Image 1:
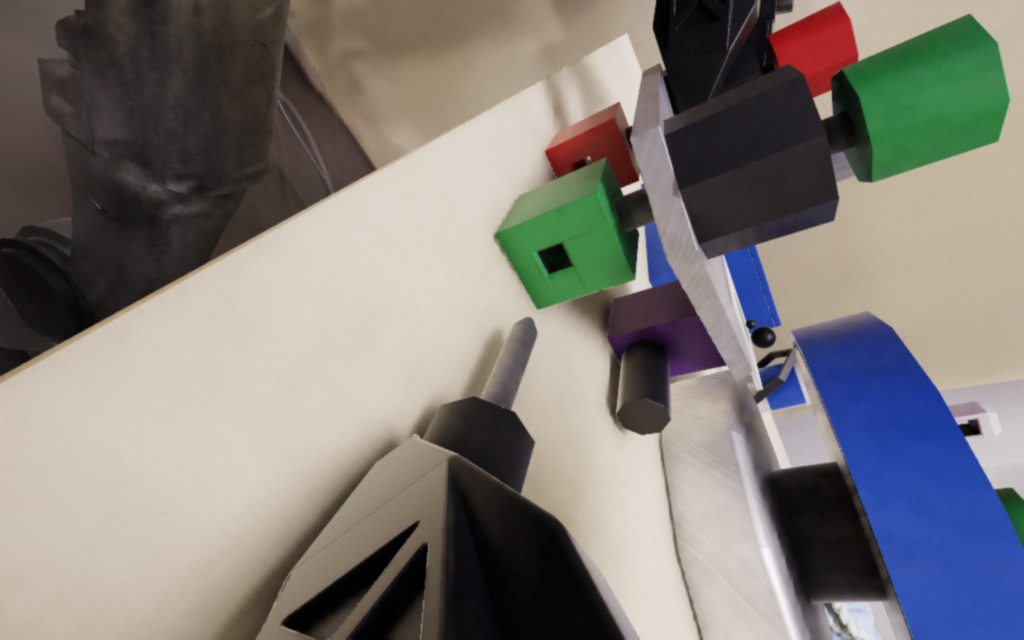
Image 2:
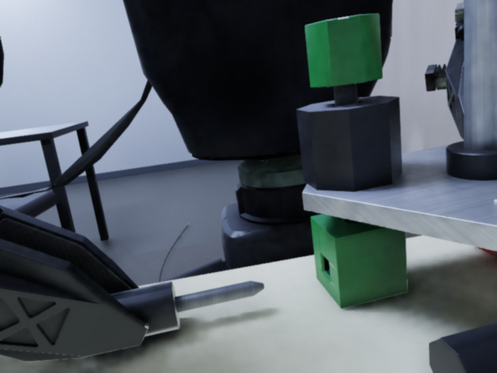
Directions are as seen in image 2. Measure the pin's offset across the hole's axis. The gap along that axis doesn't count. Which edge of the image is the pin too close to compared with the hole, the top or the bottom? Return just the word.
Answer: bottom
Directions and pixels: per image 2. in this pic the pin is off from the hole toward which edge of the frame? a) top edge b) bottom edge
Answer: b
